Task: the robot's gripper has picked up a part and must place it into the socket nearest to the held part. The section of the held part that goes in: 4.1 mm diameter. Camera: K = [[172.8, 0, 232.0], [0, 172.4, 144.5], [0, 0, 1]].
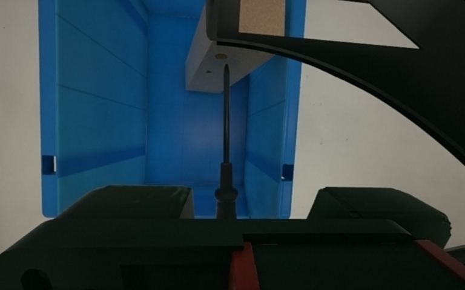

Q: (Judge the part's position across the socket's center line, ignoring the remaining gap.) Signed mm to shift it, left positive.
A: 3 mm
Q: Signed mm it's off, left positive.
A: -3 mm
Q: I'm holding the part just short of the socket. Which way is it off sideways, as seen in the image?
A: Right.
